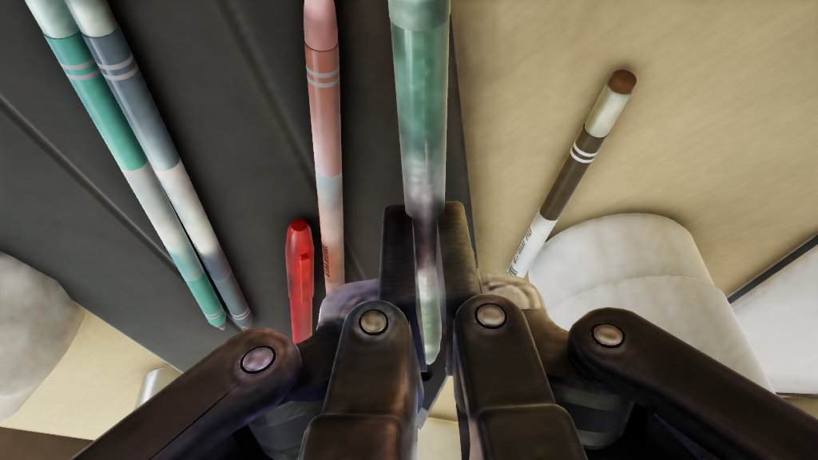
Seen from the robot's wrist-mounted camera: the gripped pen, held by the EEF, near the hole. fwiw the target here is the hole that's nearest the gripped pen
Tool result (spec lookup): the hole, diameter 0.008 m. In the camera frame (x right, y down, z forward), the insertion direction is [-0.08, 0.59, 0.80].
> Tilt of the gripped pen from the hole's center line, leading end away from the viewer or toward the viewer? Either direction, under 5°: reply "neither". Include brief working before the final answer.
Leading end at (429,362)
50 mm back along its center line: (427,305)
If it were straight, that would be at (447,304)
The difference has a component of 6.1 px toward the viewer
At about 2.77 px/mm, that's 6.1 / 2.77 = 2.2 mm
Its rear end leans asin(2.2 / 50) = 3° that way, so its leading end points away from the viewer
So: neither
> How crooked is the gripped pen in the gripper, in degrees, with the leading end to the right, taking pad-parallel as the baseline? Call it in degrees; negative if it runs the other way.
-1
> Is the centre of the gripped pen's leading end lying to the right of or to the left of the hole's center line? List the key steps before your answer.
Leading end at (429,362), hole at (423,372)
Gap along the axis ≈ 17.4 mm
Pushed straight in, it lands at (424,378)
Its miss has a component of 2.3 px to the right
Scale that way ≈ 2.34 px/mm
Offset = 2.3 / 2.34 = 1.0 mm
So: right
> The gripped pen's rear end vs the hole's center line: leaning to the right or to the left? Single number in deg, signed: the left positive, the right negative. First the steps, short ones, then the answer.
Leading end at (429,362)
50 mm back along its center line: (427,305)
If it were straight, that would be at (447,304)
The difference has a component of 18.4 px to the left
At about 3.15 px/mm, that's 18.4 / 3.15 = 5.8 mm
Its rear end leans asin(5.8 / 50) = 7° that way, so its leading end points to the right
So: 7
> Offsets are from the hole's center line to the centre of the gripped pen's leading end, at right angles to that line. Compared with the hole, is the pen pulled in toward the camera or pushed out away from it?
Pulled in
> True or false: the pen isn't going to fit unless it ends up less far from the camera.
False
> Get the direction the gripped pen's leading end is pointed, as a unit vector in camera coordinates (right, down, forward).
[0.04, 0.59, 0.81]
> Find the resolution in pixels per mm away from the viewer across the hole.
2.2
